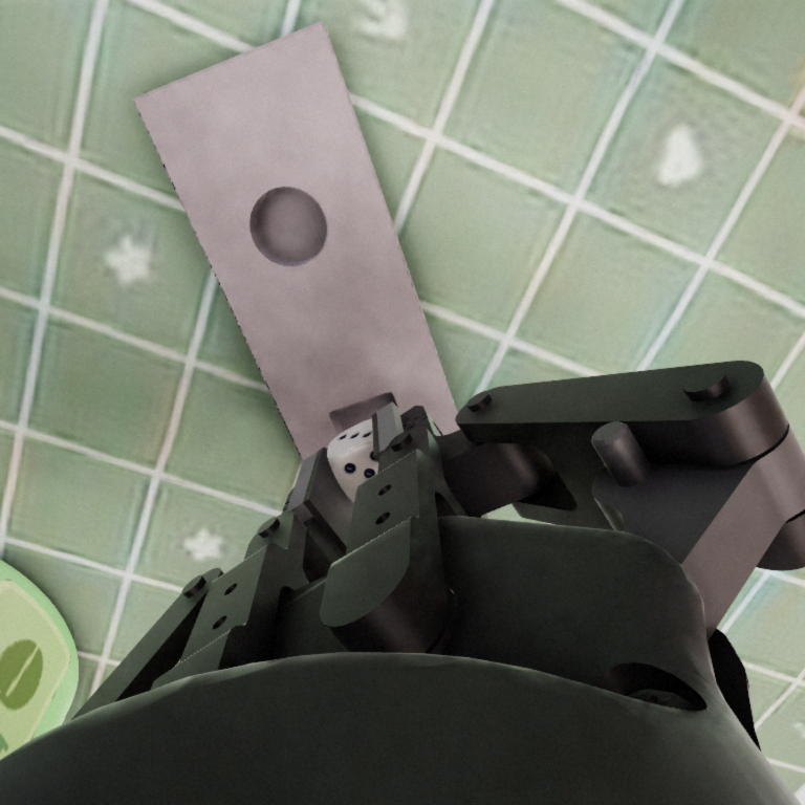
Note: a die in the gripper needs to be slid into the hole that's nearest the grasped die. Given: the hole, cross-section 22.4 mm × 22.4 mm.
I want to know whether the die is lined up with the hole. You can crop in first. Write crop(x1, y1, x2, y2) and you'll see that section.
crop(270, 330, 450, 510)
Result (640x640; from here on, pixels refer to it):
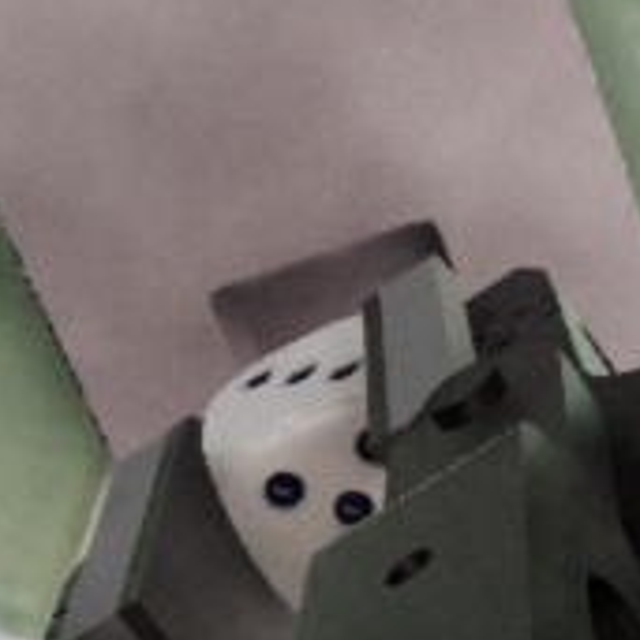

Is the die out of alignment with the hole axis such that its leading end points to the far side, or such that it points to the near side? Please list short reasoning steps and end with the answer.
If it were straight, the die would be seen about 27° from end-on
It's seen about 22° from end-on
Its back end leans 27 - 22 = 5° to the near side, so its leading end points to the far side
Final answer: Far side

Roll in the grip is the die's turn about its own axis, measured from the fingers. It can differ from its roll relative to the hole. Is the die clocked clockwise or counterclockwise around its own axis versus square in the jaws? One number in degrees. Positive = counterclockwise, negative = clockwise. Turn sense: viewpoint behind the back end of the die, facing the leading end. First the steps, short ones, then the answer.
Across its leading end, its midline runs from [254, 469] to [441, 376]
Square in the fingers, that would run from [261, 479] to [434, 366]
So it's rolled about 7° clockwise
Final answer: -7

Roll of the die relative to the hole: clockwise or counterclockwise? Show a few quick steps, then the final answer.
Across its leading end, its midline runs from [254, 469] to [441, 376]
Matched to the hole, that would run from [248, 458] to [446, 387]
So it's rolled about 7° counterclockwise
Final answer: Counterclockwise

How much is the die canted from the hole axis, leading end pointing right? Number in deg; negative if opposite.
-3

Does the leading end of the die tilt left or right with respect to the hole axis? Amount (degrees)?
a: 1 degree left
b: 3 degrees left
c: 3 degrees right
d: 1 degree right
b

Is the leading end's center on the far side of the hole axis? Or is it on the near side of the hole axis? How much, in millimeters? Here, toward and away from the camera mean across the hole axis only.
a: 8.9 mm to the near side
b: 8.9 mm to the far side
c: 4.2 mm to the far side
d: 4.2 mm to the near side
d

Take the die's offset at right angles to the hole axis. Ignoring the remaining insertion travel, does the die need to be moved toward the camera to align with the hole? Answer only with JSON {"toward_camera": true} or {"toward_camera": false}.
{"toward_camera": false}

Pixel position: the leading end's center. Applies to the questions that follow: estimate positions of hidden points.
[347, 423]

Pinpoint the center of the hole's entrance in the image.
[361, 357]

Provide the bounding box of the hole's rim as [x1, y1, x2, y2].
[204, 215, 512, 492]

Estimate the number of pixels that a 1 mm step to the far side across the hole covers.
9.7

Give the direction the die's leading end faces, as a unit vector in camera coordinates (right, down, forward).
[-0.08, -0.30, 0.95]

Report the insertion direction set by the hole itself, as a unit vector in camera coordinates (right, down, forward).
[-0.03, -0.37, 0.93]

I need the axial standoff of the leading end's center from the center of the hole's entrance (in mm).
22.3

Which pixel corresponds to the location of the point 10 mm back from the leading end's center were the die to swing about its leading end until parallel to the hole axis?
[343, 479]

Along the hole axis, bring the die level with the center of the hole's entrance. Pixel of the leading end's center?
[354, 316]
